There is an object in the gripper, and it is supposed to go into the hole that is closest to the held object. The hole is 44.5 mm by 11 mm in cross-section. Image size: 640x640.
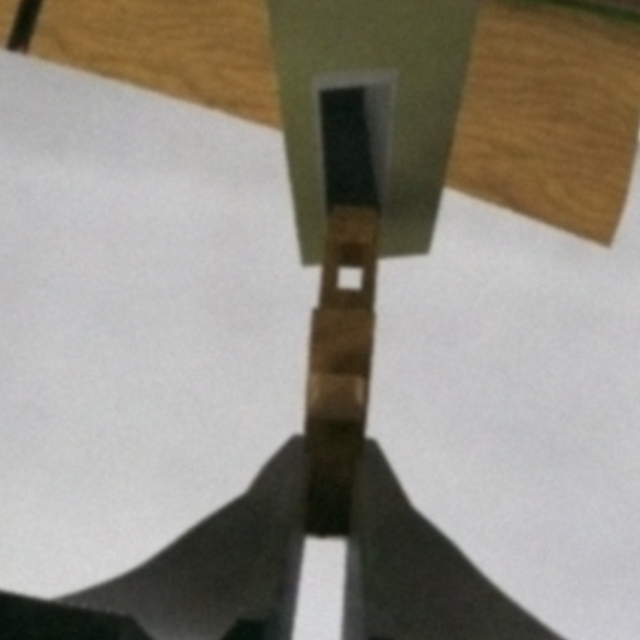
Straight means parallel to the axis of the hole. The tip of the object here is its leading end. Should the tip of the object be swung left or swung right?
It should be swung left.
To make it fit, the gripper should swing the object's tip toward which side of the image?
Left
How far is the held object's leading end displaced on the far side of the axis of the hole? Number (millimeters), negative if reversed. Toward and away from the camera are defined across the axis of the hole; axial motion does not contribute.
+17
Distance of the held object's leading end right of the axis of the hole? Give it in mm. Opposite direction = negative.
-1
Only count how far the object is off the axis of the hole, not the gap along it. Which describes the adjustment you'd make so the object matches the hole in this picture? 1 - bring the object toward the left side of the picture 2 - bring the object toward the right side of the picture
2
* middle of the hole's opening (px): (354,163)
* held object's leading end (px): (354,219)
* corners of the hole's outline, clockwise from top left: (318,89), (391,83), (381,219), (327,224)
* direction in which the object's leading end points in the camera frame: [0.09, -0.94, 0.32]
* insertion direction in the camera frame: [-0.10, -0.93, 0.36]
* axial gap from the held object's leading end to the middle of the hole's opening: 2 mm
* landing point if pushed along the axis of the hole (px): (353,209)
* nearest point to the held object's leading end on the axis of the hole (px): (356,174)
